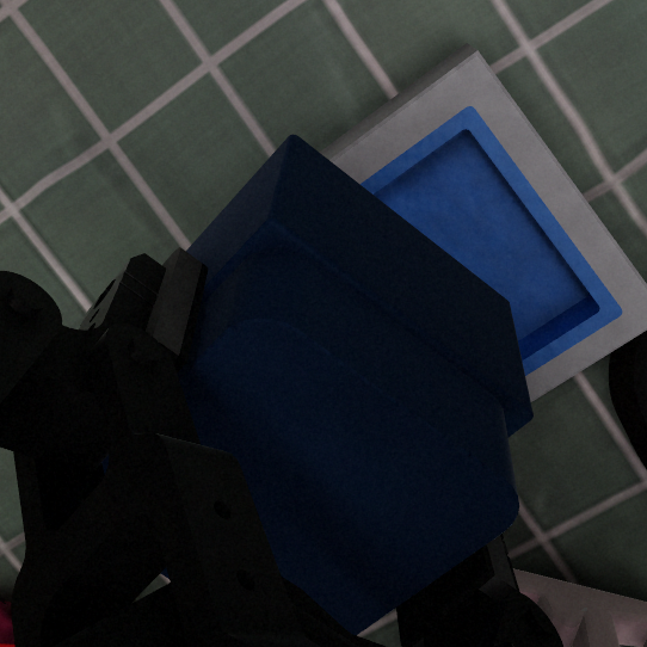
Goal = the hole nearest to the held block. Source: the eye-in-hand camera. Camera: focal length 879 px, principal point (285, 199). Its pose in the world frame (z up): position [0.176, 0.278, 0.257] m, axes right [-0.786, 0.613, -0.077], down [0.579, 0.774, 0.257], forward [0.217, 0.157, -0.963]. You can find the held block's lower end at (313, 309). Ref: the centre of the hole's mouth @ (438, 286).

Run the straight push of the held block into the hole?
No. Swing the held block's back end 3° right and 12° towards the camera, pivoting on its leading end. Twist it 12° clockwise, as seen from its back end. Shift the held block 32 mm right and 13 mm away from the camera. Then push it straight in.

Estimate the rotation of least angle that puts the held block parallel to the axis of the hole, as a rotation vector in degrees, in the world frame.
[9, -9, 0]

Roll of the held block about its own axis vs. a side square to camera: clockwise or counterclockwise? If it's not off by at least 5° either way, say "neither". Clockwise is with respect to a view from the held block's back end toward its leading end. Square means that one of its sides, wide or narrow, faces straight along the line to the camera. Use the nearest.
Clockwise

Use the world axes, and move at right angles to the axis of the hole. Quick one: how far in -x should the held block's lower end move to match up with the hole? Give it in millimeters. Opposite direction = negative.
+20

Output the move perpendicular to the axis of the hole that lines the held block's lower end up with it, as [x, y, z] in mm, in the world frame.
[-19.8, 27.9, 0.0]

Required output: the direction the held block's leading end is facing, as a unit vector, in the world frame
[-0.15, -0.15, -0.98]
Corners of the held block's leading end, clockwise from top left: (292, 130), (512, 303), (330, 456), (127, 316)
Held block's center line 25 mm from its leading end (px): (304, 378)
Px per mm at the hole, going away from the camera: 3.4
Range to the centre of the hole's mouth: 25.0 cm
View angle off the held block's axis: 35°
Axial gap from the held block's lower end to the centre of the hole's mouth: 44 mm
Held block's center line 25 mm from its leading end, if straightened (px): (308, 356)
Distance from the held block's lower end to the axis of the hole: 34 mm
